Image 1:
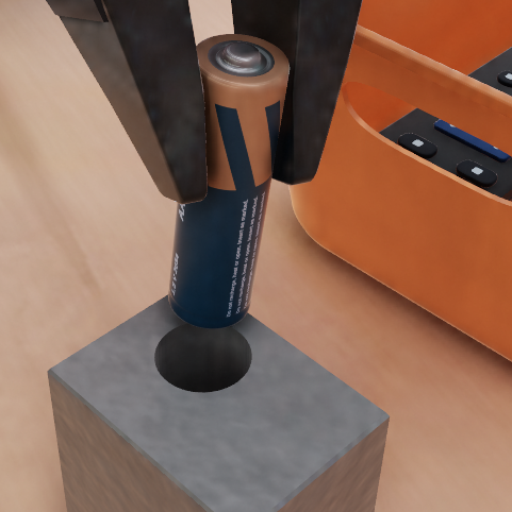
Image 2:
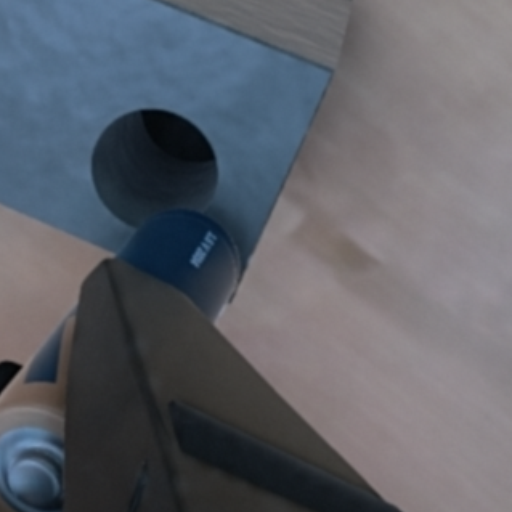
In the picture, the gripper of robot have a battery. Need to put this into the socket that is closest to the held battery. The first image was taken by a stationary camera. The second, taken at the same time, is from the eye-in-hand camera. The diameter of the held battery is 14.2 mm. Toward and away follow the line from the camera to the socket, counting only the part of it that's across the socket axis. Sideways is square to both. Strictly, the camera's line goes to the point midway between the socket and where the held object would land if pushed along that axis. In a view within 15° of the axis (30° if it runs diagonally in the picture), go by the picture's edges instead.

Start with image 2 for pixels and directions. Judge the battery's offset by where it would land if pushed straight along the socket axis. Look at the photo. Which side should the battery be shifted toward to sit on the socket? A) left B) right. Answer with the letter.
A

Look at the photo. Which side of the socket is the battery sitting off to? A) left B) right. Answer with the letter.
B

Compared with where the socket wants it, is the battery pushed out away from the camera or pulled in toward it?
Pushed out

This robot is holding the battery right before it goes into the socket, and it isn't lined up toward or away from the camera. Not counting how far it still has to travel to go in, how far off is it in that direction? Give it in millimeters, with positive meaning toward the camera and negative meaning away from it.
-7.8 mm

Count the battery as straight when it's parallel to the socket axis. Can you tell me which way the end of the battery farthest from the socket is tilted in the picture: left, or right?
Left

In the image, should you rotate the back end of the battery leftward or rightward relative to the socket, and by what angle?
Rightward, 4°

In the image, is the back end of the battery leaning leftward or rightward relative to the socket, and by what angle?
Leftward, 4°

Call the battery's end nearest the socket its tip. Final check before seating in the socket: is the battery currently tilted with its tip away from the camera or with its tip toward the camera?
It is tilted with its tip 4° toward the camera.
